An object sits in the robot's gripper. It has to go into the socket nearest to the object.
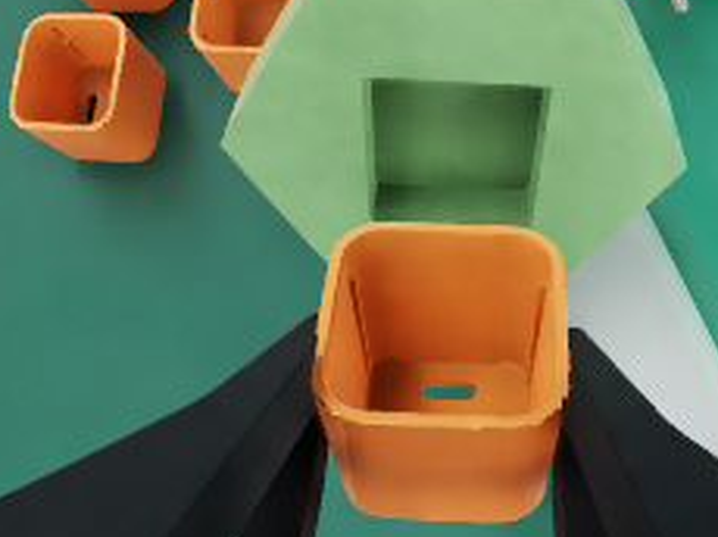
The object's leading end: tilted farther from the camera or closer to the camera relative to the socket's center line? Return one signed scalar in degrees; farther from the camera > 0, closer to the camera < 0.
-1.5
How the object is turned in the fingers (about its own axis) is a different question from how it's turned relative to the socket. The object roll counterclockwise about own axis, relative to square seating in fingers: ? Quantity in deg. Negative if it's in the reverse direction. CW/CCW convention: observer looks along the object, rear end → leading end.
1.5
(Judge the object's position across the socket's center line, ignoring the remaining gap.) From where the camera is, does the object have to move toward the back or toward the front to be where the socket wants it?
back
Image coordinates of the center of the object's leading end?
(450, 295)
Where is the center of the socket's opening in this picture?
(453, 160)
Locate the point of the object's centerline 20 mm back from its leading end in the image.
(443, 406)
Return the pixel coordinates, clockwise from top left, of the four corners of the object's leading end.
(357, 217), (541, 224), (526, 357), (376, 351)
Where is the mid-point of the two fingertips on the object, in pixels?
(445, 355)
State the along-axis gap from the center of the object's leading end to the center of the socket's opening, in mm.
33.8
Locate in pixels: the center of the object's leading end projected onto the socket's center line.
(446, 302)
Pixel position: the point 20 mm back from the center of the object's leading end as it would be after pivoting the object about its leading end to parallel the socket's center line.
(445, 404)
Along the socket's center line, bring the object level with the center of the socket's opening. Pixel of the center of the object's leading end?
(456, 153)
